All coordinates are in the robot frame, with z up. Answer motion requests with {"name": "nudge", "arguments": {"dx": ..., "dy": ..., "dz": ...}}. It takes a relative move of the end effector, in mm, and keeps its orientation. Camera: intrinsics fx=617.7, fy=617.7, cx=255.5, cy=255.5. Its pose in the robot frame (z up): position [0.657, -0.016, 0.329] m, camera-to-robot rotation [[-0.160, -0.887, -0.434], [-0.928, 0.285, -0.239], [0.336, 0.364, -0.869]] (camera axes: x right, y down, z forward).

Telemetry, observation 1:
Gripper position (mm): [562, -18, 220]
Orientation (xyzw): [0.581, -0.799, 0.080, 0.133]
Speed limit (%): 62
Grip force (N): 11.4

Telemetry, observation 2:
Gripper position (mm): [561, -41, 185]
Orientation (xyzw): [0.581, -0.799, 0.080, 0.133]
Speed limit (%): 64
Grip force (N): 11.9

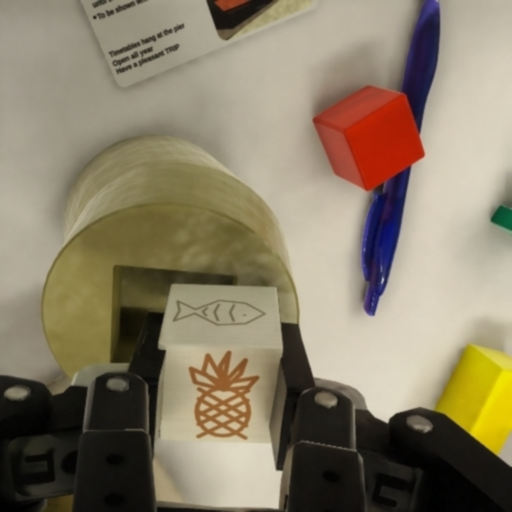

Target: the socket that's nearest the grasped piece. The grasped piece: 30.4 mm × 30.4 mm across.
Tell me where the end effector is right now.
[561, -41, 185]
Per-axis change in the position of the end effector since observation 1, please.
[-1, -23, -35]
